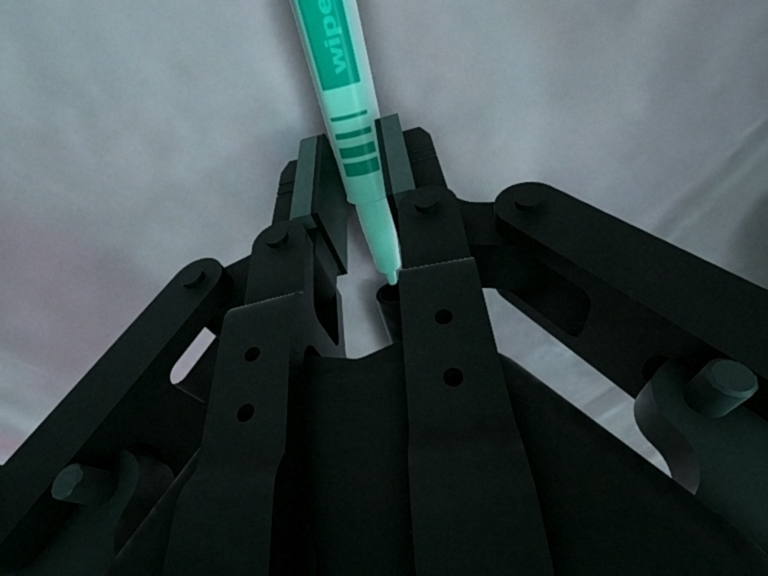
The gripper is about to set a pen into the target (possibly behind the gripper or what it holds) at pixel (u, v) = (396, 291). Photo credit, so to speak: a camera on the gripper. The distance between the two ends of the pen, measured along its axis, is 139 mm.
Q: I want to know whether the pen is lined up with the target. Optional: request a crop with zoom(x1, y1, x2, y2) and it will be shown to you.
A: zoom(330, 180, 460, 310)
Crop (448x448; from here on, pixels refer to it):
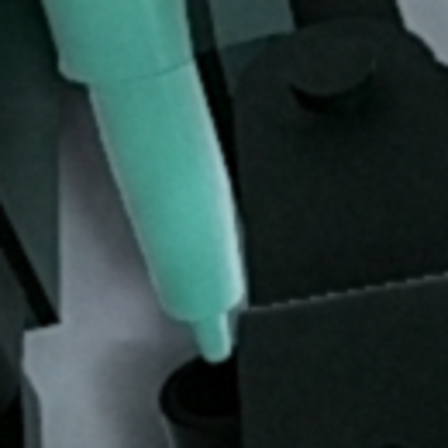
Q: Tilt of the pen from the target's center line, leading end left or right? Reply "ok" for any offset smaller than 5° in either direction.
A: ok
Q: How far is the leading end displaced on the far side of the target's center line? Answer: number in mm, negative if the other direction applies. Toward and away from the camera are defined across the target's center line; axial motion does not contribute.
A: 2.1
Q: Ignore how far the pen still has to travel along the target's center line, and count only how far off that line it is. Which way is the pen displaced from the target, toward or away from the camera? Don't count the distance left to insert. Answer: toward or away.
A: away
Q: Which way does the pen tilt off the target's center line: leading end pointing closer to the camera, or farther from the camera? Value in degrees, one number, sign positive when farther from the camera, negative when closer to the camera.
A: 1
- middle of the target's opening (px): (227, 384)
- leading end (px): (218, 357)
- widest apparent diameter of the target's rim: 108 px
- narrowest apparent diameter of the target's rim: 60 px
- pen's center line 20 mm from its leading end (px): (179, 201)
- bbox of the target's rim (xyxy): [174, 353, 280, 417]
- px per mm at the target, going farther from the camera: 4.9
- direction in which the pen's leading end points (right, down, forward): [0.21, 0.81, 0.55]
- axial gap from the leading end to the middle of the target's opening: 2.4 mm
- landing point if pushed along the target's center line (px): (222, 375)
